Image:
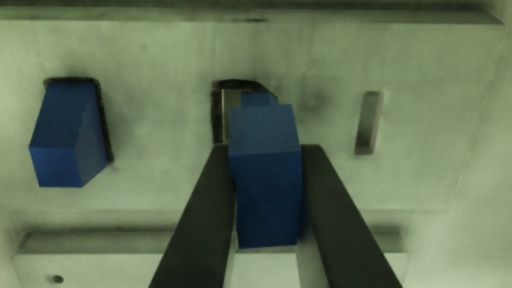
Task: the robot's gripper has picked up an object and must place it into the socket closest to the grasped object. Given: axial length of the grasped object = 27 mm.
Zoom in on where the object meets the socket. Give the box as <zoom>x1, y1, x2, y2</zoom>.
<zoom>140, 0, 390, 250</zoom>
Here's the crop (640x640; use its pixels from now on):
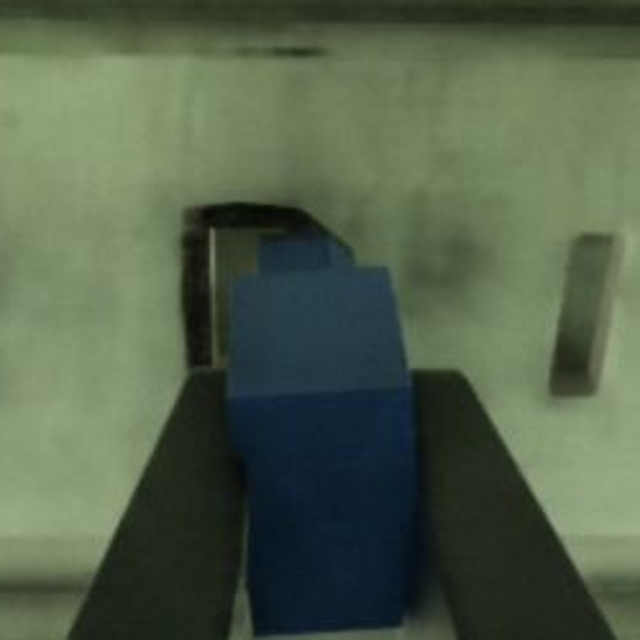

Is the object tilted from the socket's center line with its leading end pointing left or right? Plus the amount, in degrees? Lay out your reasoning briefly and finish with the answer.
Leading end at (310, 317)
20 mm back along its center line: (322, 459)
If it were straight, that would be at (319, 459)
The difference has a component of 3.0 px right
At about 13.91 px/mm, that's 3.0 / 13.91 = 0.2 mm
Its tail end leans asin(0.2 / 20) = 1° that way, so its leading end points left
Answer: left, 1 degree

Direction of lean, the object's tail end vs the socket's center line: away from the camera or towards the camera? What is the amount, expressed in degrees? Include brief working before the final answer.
Leading end at (310, 317)
20 mm back along its center line: (322, 459)
If it were straight, that would be at (319, 459)
The difference has a component of 0.2 px away from the camera
At about 11.07 px/mm, that's 0.2 / 11.07 = 0.0 mm
Its tail end leans asin(0.0 / 20) = 0° that way
Answer: 0 degrees

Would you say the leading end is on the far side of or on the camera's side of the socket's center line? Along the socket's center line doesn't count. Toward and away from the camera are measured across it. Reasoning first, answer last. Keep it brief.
Leading end at (310, 317), socket at (266, 321)
Gap along the axis ≈ 3.8 mm
Pushed straight in, it lands at (309, 295)
Its miss has a component of 24.4 px towards the camera
Scale that way ≈ 9.73 px/mm
Offset = 24.4 / 9.73 = 2.5 mm
Answer: camera's side

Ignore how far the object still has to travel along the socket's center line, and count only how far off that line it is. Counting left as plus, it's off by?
-3.9 mm

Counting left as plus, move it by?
3.9 mm

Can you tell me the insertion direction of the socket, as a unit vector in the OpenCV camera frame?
[-0.02, -0.55, 0.84]

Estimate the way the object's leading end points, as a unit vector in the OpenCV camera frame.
[-0.03, -0.55, 0.84]

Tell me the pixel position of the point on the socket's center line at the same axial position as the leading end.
(266, 343)
